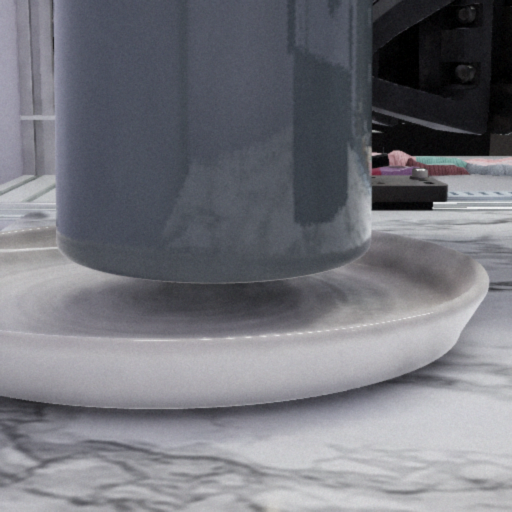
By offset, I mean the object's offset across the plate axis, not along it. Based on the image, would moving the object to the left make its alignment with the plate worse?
No
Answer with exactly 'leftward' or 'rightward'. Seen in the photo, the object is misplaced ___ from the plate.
rightward
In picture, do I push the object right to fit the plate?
No
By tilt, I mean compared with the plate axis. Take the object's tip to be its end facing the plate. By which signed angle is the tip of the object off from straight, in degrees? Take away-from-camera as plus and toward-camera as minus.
+4°
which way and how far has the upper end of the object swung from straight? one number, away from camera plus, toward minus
-4°
